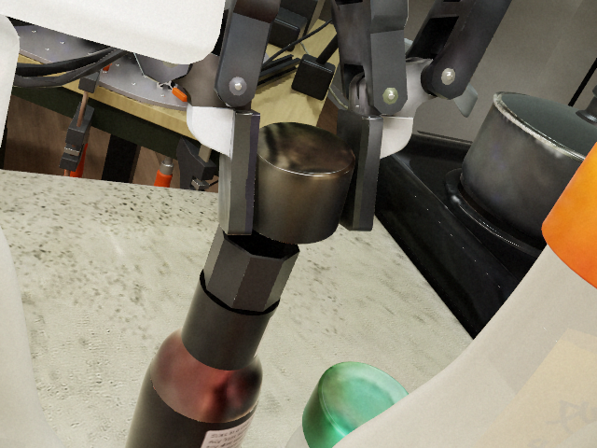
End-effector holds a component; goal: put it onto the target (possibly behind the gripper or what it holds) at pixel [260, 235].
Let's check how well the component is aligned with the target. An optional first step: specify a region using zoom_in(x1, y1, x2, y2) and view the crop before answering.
zoom_in(150, 90, 380, 320)
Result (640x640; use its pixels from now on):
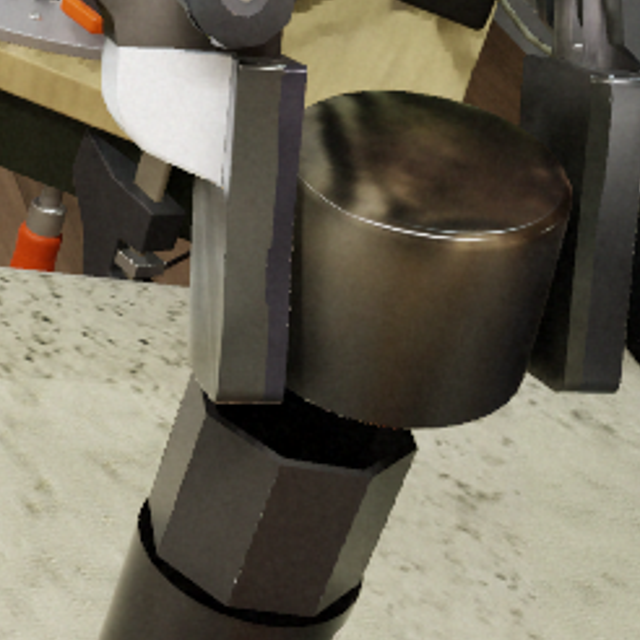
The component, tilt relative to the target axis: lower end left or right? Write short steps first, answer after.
Lower end at (387, 341)
20 mm back along its center line: (420, 198)
If it were straight, that would be at (445, 198)
The difference has a component of 23.6 px left
At about 8.81 px/mm, that's 23.6 / 8.81 = 2.7 mm
Its upper end leans asin(2.7 / 20) = 8° that way, so its lower end points right
Answer: Right
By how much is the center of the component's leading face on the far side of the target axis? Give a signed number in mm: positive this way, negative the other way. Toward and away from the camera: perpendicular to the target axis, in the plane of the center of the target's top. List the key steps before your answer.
Lower end at (387, 341), target at (306, 404)
Gap along the axis ≈ 11.0 mm
Pushed straight on, it lands at (358, 414)
Its miss has a component of 9.7 px away from the camera
Scale that way ≈ 4.17 px/mm
Offset = 9.7 / 4.17 = 2.3 mm
Answer: 2.3
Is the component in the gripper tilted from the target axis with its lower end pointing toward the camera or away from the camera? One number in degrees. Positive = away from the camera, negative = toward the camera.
6
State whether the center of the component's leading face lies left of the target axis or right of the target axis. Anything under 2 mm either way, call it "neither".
Right
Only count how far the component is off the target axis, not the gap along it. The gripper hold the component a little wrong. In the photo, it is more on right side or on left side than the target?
Right side
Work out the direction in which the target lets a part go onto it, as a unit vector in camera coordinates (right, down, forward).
[-0.34, 0.81, 0.48]
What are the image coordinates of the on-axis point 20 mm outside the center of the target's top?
(359, 266)
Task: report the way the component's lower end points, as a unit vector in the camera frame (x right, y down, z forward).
[-0.19, 0.80, 0.57]
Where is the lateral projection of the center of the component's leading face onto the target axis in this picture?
(335, 330)
